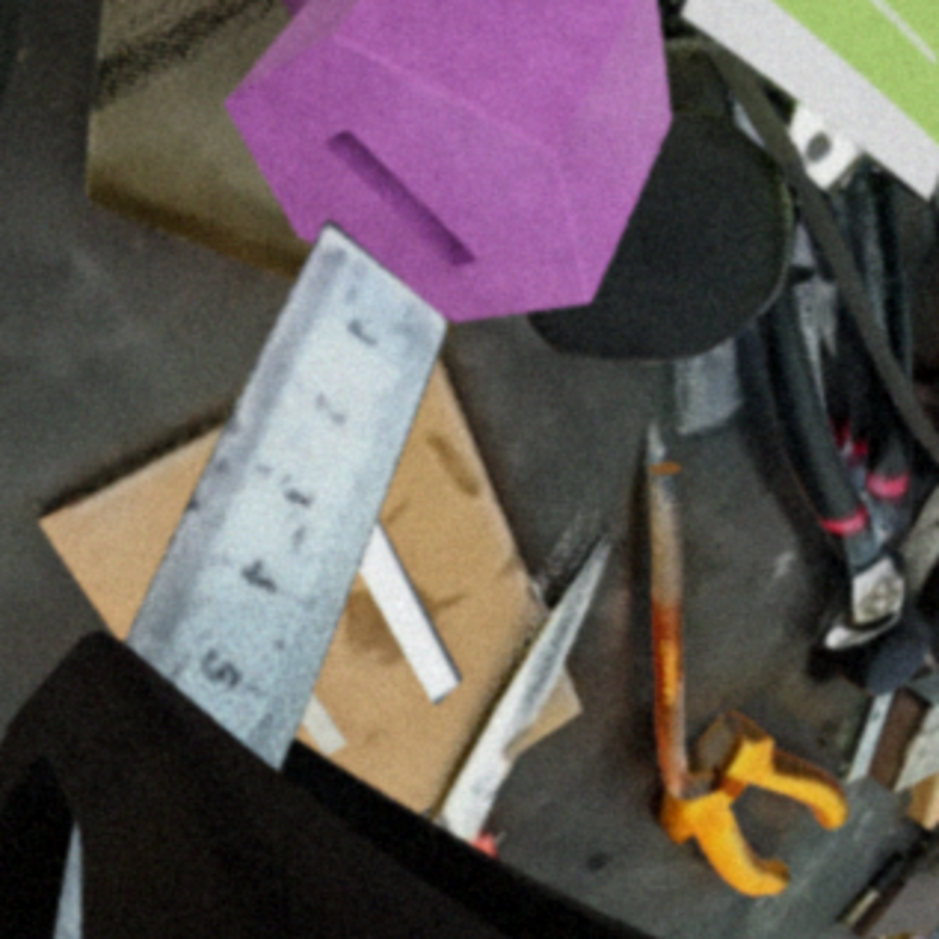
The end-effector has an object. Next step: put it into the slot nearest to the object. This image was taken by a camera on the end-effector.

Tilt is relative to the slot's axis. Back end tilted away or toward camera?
toward
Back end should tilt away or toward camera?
away
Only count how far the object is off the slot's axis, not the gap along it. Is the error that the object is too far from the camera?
No
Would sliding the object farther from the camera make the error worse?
No
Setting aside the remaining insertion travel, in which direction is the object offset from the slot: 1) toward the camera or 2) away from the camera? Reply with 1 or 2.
1
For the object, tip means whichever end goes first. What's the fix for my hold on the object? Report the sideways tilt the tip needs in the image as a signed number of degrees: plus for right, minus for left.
6°
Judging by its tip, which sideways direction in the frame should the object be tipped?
Right
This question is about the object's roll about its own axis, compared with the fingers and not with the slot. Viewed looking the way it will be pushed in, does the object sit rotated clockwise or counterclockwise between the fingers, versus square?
counterclockwise
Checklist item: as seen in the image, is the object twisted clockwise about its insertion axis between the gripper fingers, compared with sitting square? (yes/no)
No
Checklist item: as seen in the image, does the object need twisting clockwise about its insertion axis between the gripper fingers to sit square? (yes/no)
Yes
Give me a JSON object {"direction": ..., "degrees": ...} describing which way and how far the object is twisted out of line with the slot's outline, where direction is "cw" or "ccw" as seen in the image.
{"direction": "ccw", "degrees": 6}
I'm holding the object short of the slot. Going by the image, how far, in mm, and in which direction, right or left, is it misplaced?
3 mm, right
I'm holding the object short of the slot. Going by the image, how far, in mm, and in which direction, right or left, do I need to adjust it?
3 mm, left
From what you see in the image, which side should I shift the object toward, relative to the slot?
The left
